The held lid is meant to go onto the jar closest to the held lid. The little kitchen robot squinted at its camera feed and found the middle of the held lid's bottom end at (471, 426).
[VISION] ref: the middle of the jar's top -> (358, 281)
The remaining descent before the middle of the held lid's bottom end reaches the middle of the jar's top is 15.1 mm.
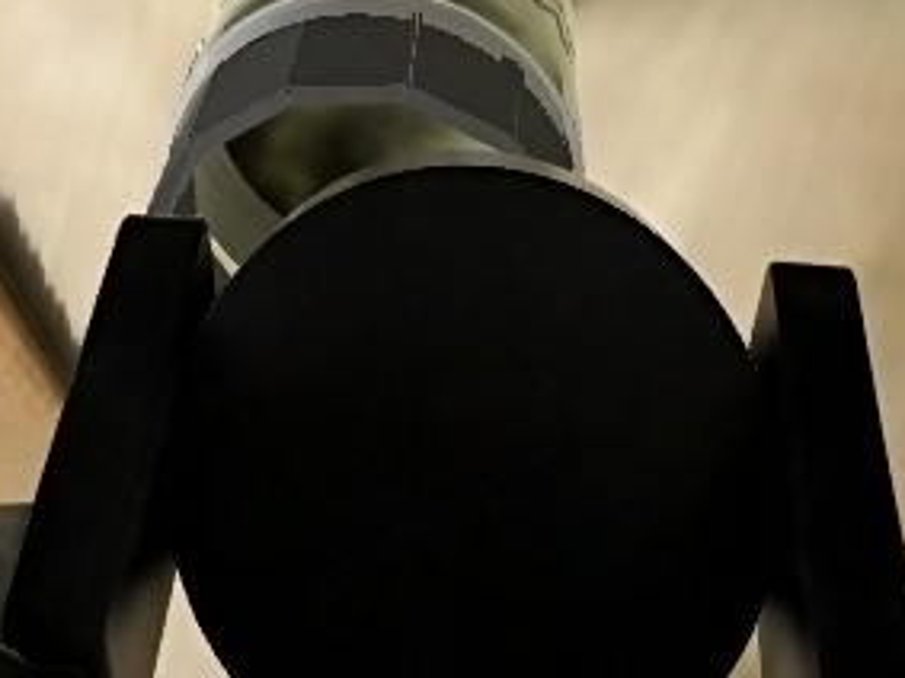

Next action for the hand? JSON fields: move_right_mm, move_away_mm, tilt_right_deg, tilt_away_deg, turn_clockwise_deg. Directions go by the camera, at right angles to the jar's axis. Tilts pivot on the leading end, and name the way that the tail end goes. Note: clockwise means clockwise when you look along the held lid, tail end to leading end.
{"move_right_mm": -12.0, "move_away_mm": -3.9, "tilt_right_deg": 1, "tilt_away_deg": 27, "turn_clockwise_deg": 0}

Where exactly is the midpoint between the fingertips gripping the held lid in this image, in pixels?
(483, 282)

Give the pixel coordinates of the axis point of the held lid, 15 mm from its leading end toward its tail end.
(472, 465)

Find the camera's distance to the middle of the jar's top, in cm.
16.0 cm

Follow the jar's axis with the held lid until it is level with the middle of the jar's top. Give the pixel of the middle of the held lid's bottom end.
(475, 327)

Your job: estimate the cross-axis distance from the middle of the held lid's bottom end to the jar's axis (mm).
13
